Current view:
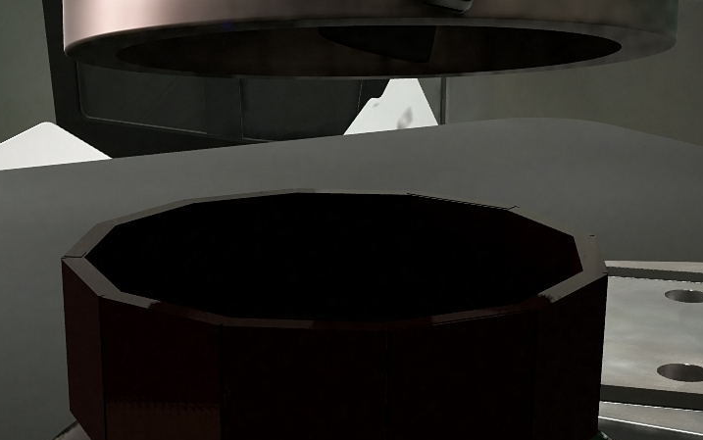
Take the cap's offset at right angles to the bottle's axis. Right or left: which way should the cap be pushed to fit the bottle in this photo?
It should be pushed to the left.

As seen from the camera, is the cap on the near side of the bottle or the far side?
far

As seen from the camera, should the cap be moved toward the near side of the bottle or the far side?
near

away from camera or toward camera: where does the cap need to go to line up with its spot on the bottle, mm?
toward camera, 7.2 mm

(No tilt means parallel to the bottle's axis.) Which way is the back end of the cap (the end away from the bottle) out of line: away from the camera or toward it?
Away from the camera

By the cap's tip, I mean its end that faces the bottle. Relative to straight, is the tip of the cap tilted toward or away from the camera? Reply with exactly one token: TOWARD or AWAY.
TOWARD

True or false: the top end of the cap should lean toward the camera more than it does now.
True
